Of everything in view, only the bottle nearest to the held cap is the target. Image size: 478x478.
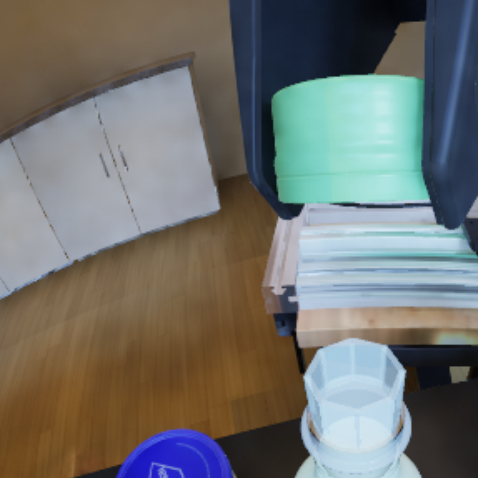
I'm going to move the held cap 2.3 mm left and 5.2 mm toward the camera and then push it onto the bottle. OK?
No. Swing the held cap's top 19° toward the camera, pivoting on its leading end. Then make that move, and guide it straight on.
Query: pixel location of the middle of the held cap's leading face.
(365, 193)
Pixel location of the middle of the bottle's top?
(354, 373)
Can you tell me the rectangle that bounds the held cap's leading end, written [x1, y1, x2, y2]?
[279, 186, 452, 203]
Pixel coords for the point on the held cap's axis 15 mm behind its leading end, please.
(360, 98)
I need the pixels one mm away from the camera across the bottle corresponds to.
3.8
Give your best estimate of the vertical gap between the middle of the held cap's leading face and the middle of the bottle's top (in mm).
36.6 mm
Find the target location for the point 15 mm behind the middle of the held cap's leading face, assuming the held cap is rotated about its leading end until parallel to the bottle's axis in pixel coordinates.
(364, 99)
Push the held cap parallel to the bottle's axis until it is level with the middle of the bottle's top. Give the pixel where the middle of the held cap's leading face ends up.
(365, 354)
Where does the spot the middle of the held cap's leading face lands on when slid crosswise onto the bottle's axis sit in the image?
(349, 208)
